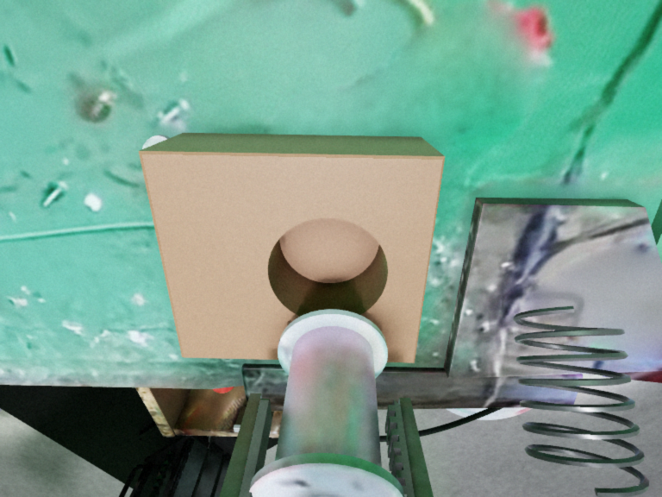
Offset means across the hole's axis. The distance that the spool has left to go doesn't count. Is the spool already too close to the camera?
No

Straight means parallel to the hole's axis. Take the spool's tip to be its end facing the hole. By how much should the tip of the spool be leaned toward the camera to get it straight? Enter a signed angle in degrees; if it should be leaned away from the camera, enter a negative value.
-5.2°

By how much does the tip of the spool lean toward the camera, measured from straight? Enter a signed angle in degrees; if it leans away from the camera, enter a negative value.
5.2°

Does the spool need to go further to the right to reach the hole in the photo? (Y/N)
N
